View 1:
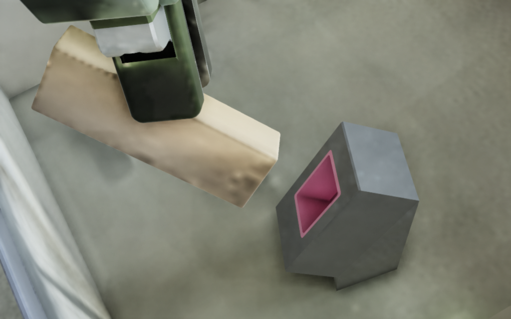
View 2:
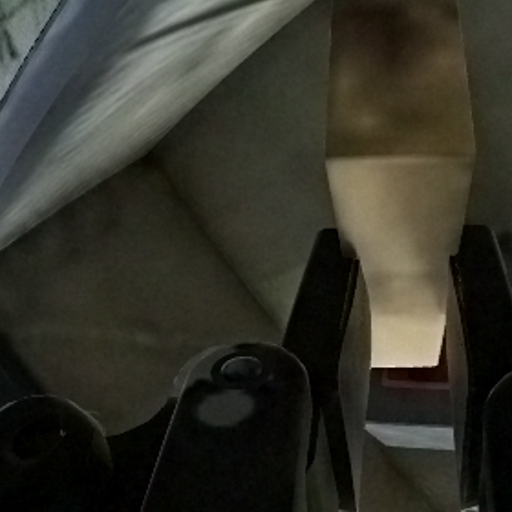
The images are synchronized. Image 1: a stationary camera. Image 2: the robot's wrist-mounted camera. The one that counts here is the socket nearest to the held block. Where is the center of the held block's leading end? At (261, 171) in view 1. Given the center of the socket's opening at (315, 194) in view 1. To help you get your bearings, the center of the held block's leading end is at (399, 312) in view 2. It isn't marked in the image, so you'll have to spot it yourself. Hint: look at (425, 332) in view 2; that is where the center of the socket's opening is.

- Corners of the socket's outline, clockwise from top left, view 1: (329, 154), (338, 193), (302, 234), (296, 195)
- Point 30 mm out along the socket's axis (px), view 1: (237, 181)
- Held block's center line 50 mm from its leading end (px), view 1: (123, 104)
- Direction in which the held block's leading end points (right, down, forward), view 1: [0.88, 0.43, 0.23]
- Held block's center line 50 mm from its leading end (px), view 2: (389, 186)
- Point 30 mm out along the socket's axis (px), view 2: (386, 273)
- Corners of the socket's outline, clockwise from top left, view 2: (401, 286), (464, 285), (452, 382), (385, 380)
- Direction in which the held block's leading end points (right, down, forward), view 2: [0.01, 0.40, 0.92]
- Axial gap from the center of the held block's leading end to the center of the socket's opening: 23.5 mm
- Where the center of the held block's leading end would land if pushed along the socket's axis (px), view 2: (428, 354)
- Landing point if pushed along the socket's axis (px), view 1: (322, 181)

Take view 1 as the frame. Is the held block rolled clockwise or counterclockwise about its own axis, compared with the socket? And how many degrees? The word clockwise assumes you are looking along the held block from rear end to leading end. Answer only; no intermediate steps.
Counterclockwise, 9 deg

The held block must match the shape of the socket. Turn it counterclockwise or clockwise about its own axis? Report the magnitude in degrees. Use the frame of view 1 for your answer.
Clockwise, 9 deg

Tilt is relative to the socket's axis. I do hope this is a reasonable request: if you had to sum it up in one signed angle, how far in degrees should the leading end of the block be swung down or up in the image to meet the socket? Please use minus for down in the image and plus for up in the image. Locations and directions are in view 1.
+15°

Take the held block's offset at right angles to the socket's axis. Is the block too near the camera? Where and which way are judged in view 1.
Yes

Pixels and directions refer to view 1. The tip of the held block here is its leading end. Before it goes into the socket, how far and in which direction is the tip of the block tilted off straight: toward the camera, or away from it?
8° toward the camera

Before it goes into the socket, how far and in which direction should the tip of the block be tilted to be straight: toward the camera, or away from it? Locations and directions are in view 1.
8° away from the camera

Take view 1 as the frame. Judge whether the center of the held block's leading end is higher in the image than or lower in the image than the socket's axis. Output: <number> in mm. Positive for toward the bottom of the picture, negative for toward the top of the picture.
-4.9

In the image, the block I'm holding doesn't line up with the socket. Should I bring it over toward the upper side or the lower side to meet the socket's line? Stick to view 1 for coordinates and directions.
lower

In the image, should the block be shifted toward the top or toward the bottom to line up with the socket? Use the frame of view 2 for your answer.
Toward the top
